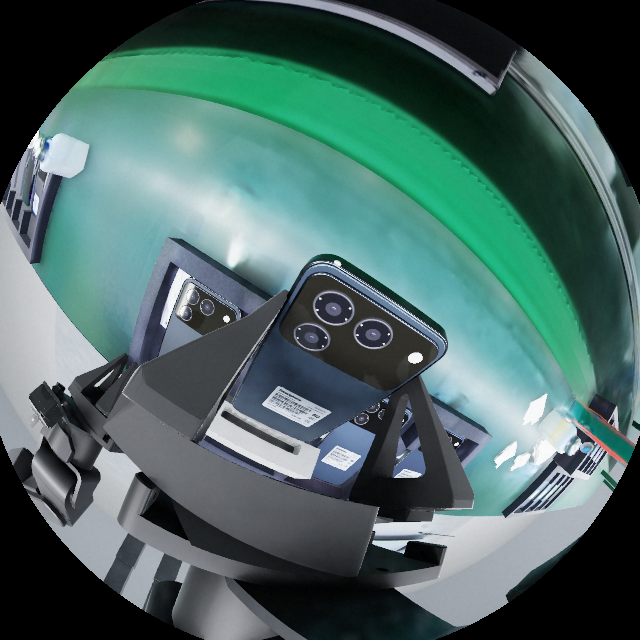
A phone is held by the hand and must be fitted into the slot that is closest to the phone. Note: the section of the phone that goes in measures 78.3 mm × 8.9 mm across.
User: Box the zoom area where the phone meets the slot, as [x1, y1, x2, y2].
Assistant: [190, 240, 500, 550]
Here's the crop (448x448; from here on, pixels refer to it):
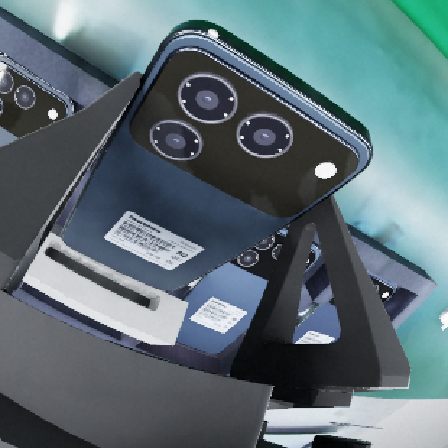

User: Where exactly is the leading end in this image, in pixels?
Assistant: [117, 265]

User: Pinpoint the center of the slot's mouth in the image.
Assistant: [103, 278]

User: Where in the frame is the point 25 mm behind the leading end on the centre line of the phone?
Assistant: [130, 253]

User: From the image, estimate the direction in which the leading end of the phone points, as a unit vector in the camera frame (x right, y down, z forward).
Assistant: [-0.46, 0.63, 0.62]

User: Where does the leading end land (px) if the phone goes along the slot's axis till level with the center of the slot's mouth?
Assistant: [112, 268]

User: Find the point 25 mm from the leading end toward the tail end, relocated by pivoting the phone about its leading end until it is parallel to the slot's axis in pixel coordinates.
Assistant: [129, 258]

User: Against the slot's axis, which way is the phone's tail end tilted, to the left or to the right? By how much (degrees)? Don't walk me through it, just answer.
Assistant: right, 1°

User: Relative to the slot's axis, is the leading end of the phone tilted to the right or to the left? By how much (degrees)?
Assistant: left, 1°

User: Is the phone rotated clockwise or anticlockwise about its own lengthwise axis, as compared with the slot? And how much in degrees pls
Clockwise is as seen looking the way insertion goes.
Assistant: anticlockwise, 2°

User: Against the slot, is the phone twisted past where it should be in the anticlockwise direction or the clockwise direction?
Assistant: anticlockwise

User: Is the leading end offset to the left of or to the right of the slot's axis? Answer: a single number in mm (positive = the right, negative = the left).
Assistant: 5.5

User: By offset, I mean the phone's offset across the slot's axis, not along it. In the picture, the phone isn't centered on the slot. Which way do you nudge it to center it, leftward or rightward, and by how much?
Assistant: Leftward, 5.5 mm

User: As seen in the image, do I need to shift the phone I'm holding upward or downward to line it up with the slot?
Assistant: downward

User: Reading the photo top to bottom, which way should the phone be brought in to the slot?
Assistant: Toward the bottom

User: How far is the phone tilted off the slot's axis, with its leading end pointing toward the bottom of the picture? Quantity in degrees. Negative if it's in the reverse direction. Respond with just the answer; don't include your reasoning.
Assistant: 7
